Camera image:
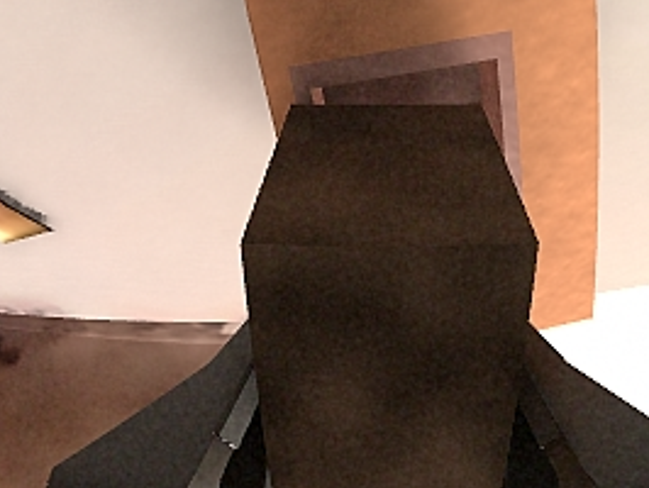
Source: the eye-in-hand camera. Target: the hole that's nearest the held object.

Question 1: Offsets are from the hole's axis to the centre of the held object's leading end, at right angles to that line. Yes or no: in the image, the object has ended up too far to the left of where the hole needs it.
Yes
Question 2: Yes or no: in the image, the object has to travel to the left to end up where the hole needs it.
No
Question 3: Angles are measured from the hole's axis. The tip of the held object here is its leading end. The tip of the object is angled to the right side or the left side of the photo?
It is angled to the right side.
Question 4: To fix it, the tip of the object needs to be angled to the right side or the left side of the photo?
It needs to be angled to the left side.
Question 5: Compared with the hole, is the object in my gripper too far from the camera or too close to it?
It's too far from the camera.
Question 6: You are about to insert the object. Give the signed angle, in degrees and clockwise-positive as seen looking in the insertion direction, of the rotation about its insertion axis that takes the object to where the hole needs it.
-9°
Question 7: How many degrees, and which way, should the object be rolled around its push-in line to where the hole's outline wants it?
9° counterclockwise.
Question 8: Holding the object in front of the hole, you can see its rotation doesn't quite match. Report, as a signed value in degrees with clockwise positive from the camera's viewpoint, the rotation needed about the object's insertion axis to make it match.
-9 degrees
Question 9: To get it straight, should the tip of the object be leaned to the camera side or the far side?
Lean it 7° to the camera side.
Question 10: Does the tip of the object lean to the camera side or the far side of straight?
It leans to the far side, by 7°.
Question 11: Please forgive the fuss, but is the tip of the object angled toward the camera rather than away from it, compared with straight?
No
